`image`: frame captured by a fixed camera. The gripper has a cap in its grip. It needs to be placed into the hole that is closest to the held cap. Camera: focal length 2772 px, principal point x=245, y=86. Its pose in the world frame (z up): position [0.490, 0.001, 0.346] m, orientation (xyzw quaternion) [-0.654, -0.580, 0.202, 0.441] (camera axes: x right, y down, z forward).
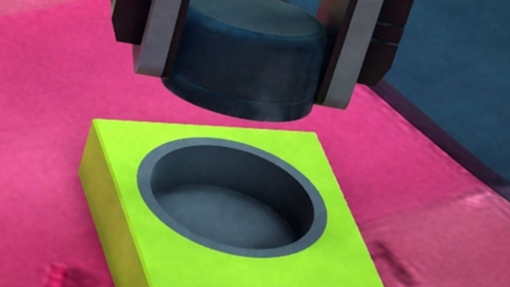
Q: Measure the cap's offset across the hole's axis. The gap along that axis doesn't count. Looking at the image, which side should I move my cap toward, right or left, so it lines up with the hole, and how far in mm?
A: Right, 5.6 mm
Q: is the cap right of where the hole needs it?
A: no
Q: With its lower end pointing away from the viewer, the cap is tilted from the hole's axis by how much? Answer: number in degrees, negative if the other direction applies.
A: -14
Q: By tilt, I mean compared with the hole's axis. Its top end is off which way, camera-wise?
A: Away from the camera.
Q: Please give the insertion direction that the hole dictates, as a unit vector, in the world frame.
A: [0.00, 0.00, -1.00]
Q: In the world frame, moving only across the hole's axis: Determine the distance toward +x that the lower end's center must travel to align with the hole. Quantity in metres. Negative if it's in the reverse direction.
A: -0.0030
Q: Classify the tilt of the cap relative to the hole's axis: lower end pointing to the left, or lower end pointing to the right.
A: right
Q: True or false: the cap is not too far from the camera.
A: True
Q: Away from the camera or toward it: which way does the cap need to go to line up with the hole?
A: away
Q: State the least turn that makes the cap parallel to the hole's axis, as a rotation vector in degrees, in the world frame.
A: [3, 15, 0]
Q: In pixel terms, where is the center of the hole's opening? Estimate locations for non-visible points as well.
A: x=232, y=195
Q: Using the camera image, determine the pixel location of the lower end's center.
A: x=235, y=93
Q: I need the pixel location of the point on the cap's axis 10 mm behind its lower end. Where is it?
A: x=246, y=47
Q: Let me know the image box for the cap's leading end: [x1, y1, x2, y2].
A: [159, 65, 311, 123]
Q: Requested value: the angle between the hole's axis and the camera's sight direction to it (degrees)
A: 56°
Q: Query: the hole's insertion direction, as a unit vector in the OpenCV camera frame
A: [-0.25, 0.81, 0.53]
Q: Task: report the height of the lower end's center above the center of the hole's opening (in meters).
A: 0.0281 m
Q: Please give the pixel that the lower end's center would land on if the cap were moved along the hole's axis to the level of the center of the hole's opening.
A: x=202, y=203
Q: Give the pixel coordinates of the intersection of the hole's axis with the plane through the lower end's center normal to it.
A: x=266, y=87
